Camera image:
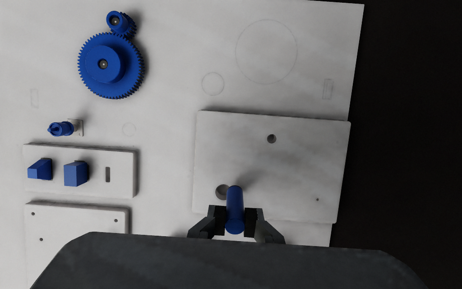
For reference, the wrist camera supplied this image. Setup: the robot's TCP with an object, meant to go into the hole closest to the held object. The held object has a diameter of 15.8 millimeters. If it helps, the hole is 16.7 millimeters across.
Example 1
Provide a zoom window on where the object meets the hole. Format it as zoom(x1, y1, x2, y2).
zoom(190, 160, 290, 260)
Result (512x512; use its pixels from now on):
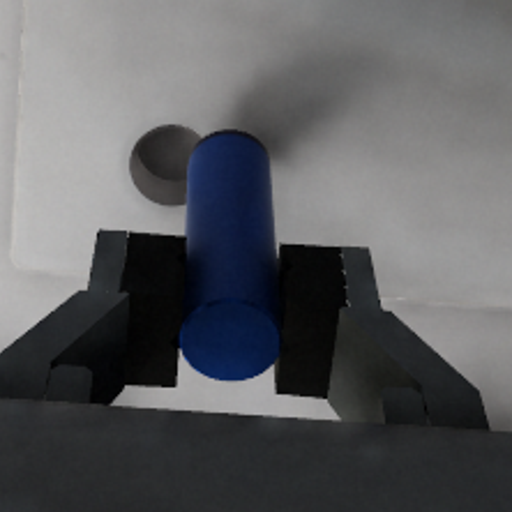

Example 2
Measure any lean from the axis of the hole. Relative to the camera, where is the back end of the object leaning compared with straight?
Away from the camera

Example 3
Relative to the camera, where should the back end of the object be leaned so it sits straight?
Toward the camera

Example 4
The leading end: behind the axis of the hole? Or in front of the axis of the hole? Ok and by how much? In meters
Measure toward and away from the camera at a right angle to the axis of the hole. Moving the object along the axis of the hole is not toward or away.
0.0044 m in front

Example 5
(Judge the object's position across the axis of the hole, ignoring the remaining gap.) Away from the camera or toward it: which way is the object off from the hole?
toward

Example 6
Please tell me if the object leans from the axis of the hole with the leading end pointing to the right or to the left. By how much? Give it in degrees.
1° left

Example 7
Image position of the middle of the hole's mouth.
x=171, y=165

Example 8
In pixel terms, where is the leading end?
x=229, y=163

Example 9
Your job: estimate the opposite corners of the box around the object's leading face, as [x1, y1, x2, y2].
[188, 128, 270, 198]

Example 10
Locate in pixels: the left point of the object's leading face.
x=188, y=161

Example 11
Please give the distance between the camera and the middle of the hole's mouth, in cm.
23.3 cm

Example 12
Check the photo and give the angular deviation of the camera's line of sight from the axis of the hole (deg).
20

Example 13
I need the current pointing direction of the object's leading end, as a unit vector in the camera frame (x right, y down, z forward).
[0.01, -0.35, 0.94]

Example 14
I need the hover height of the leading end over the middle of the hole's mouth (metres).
0.0084

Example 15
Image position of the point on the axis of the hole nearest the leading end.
x=169, y=181

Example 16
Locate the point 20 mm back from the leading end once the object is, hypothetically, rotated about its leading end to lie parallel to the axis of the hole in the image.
x=228, y=203

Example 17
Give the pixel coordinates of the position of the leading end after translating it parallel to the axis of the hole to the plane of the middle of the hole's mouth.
x=229, y=149
